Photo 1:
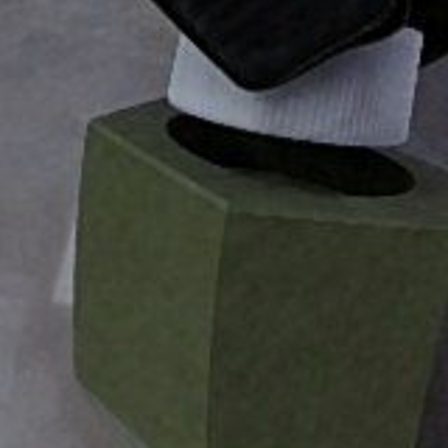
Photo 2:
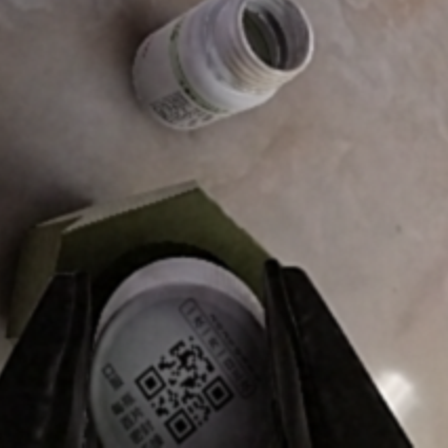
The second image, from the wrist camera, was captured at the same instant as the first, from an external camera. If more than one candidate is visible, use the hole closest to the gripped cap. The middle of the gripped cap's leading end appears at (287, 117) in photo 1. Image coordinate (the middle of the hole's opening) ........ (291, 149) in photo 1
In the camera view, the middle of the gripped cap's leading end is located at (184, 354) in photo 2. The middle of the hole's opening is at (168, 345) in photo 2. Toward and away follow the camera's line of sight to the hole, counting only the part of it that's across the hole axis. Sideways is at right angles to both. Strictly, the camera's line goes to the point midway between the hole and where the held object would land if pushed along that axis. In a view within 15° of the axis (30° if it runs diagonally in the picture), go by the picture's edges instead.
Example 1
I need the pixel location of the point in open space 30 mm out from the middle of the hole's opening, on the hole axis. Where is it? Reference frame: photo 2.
(166, 422)
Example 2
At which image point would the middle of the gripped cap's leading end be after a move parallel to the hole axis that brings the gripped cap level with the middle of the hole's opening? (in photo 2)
(183, 347)
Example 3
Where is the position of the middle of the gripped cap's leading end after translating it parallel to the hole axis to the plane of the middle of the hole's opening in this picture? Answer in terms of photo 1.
(279, 151)
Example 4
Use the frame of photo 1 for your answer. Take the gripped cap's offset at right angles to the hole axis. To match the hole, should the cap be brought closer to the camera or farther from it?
Farther
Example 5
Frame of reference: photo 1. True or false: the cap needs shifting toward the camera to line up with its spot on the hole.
False
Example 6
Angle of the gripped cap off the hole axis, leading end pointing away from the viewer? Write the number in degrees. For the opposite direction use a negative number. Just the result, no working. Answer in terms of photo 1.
-3
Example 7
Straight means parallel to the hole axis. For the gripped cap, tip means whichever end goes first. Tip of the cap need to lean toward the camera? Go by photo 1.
No
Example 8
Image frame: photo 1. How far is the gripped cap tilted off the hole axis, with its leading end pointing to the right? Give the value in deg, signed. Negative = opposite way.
+4
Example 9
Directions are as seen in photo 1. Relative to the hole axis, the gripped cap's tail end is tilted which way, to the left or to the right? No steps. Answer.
Left
